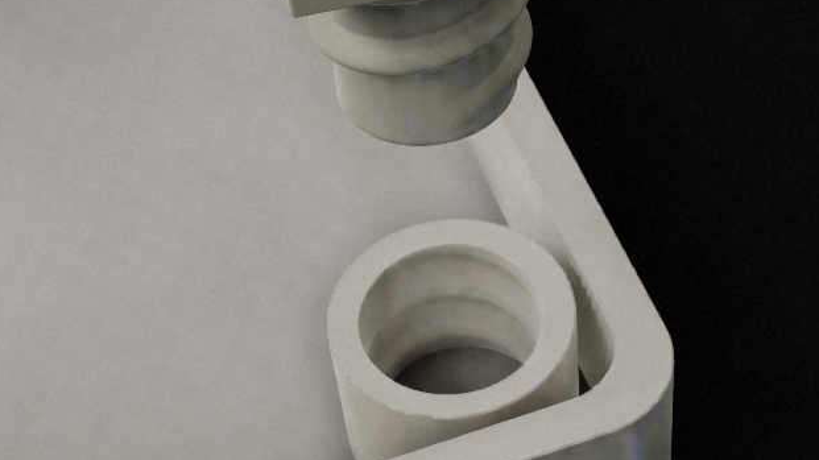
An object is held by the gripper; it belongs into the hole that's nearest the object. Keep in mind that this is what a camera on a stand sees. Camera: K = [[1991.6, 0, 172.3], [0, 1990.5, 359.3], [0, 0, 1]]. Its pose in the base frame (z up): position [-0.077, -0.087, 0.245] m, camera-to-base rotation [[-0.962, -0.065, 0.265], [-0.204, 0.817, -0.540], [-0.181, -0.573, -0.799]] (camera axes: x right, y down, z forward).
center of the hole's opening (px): (449, 317)
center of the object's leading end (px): (427, 89)
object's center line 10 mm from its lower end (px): (421, 20)
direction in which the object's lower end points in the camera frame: [0.16, 0.65, 0.74]
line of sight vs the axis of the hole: 36°
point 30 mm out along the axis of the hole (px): (432, 169)
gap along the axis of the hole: 47.0 mm
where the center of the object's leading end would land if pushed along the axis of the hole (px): (455, 333)

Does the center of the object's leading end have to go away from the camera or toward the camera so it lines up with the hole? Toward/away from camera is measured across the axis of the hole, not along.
away

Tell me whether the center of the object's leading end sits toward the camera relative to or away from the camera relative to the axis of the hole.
toward

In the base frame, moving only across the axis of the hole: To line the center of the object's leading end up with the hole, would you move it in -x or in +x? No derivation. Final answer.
+x

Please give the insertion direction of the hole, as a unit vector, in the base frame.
[0.00, 0.00, -1.00]

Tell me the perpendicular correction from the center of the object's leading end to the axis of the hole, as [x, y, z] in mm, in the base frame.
[1.1, -2.6, 0.0]

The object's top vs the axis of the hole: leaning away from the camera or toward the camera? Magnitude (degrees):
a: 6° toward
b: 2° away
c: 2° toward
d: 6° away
d

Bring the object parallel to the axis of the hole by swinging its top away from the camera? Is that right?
no

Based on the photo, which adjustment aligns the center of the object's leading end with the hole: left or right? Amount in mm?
left, 0.5 mm

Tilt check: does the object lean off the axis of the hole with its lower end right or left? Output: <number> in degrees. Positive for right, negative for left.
-2
